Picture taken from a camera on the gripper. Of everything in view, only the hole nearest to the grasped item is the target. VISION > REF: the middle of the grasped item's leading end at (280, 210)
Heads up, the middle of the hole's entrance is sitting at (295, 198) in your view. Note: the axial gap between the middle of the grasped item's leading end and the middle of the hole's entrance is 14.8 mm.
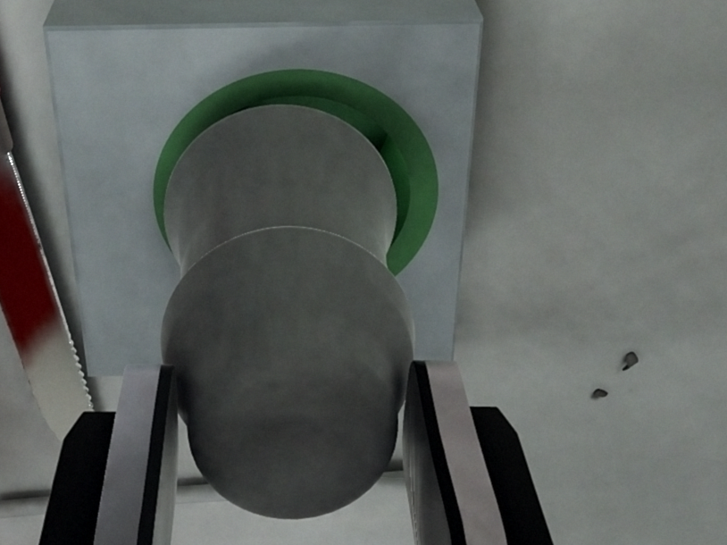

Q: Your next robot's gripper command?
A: Swing the grasped item's back end 6 degrees to the far side, pivoting on its leading end. Move the grasped item 3.2 mm right and 6.7 mm to the far side. Then slide it straight in.

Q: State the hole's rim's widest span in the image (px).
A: 229 px

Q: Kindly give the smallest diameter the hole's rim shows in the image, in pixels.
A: 194 px

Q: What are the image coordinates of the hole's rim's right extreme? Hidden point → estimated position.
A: (410, 193)

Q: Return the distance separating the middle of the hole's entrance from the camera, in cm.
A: 22.4 cm

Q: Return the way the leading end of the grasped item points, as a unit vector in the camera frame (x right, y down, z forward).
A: [-0.02, -0.40, 0.91]

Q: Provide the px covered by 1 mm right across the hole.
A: 4.8

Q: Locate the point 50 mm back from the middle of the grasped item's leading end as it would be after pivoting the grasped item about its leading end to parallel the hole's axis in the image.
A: (285, 387)

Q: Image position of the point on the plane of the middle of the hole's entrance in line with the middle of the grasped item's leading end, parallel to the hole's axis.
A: (279, 171)

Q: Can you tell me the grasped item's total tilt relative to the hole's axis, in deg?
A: 6 degrees
